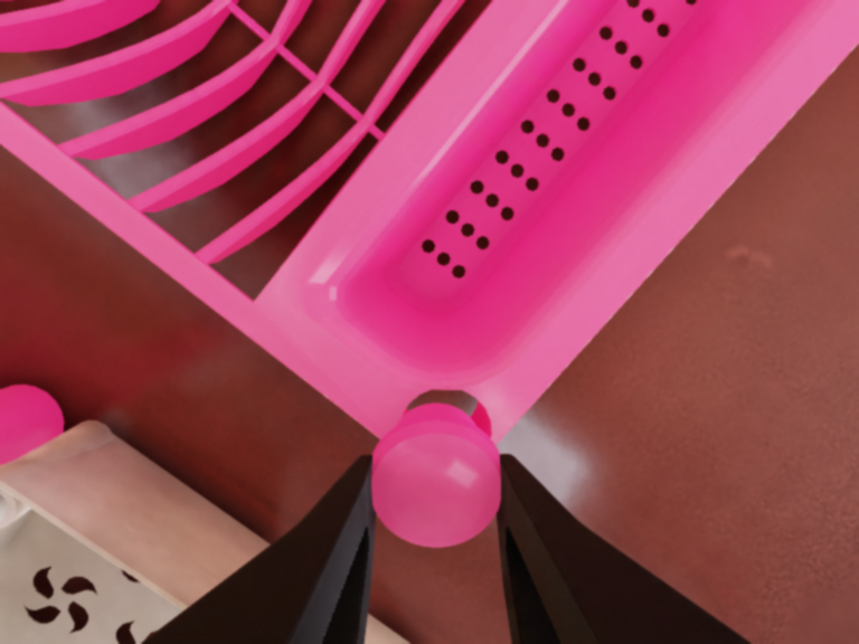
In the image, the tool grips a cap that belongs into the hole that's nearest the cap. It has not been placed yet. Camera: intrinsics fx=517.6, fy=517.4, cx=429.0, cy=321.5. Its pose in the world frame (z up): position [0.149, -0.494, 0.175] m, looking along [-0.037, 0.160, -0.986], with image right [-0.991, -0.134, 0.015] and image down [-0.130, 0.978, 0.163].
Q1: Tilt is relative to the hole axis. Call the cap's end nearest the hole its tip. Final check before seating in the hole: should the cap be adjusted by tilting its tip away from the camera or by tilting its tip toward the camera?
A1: It should be adjusted by tilting its tip 6° away from the camera.

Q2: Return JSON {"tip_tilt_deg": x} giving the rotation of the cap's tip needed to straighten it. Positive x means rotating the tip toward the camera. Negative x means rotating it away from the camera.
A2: {"tip_tilt_deg": -6}

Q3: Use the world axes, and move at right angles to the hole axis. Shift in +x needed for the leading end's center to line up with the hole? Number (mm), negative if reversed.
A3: -2.7

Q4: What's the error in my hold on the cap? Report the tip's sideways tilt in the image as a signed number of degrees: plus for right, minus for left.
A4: 2°

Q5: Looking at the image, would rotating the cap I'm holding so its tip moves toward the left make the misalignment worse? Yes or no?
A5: No

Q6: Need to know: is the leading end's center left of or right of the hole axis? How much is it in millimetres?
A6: Left, 2.8 mm

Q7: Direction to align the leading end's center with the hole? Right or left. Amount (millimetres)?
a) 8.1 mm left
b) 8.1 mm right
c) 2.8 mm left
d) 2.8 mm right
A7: d

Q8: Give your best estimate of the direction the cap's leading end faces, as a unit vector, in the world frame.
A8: [-0.01, -0.11, -0.99]

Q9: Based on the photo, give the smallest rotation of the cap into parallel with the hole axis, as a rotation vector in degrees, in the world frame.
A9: [6, 0, 0]

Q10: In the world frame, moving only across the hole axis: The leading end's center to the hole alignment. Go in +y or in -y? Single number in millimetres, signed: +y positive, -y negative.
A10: -0.4
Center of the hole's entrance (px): (445, 430)
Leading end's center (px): (435, 444)
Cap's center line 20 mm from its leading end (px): (436, 492)
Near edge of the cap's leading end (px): (431, 403)
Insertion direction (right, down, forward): [-0.02, -0.16, 0.99]
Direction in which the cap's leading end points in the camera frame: [0.01, -0.27, 0.96]
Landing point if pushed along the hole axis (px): (434, 431)
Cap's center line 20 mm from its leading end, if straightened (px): (438, 482)
